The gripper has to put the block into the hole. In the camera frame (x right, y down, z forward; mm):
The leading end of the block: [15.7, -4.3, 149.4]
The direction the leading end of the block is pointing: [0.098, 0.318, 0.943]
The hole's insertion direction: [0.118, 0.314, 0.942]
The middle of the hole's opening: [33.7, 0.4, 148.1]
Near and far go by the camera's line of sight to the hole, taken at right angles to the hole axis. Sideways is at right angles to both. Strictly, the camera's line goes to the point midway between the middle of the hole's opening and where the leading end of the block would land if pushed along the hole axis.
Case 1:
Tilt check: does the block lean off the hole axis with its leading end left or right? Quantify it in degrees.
Left, 1°
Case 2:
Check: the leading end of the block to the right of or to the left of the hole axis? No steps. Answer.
Left
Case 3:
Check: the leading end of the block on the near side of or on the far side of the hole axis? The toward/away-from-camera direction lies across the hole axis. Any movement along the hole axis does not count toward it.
Far side
